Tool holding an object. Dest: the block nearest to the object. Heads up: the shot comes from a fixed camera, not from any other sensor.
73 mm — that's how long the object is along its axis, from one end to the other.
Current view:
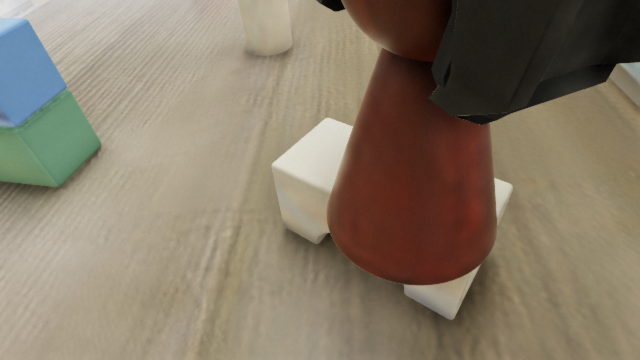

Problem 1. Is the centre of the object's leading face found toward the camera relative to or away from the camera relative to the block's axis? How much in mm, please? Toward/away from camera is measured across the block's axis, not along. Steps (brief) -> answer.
Lower end at (408, 215), block at (385, 173)
Gap along the axis ≈ 3.2 mm
Pushed straight on, it lands at (406, 224)
Its miss has a component of 48.1 px toward the camera
Scale that way ≈ 2.74 px/mm
Offset = 48.1 / 2.74 = 17.6 mm
So: Toward, 17.6 mm
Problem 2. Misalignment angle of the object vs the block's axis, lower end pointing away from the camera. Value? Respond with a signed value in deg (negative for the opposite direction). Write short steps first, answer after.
Lower end at (408, 215)
30 mm back along its center line: (422, 108)
If it were straight, that would be at (424, 109)
The difference has a component of 0.6 px away from the camera
At about 3.01 px/mm, that's 0.6 / 3.01 = 0.2 mm
Its tail end leans asin(0.2 / 30) = 0° that way
So: 0
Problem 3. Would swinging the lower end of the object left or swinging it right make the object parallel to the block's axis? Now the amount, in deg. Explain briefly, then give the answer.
Lower end at (408, 215)
30 mm back along its center line: (422, 108)
If it were straight, that would be at (424, 109)
The difference has a component of 1.5 px left
At about 5.59 px/mm, that's 1.5 / 5.59 = 0.3 mm
Its tail end leans asin(0.3 / 30) = 1° that way, so its lower end points right
So: Left, 1°
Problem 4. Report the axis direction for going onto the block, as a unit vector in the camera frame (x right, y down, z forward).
[0.06, 0.72, 0.69]
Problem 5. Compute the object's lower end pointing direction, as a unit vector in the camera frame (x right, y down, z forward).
[0.07, 0.72, 0.69]
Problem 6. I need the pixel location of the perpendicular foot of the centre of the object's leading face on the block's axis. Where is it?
(386, 164)
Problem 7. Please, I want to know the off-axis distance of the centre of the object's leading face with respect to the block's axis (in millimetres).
18.8 mm
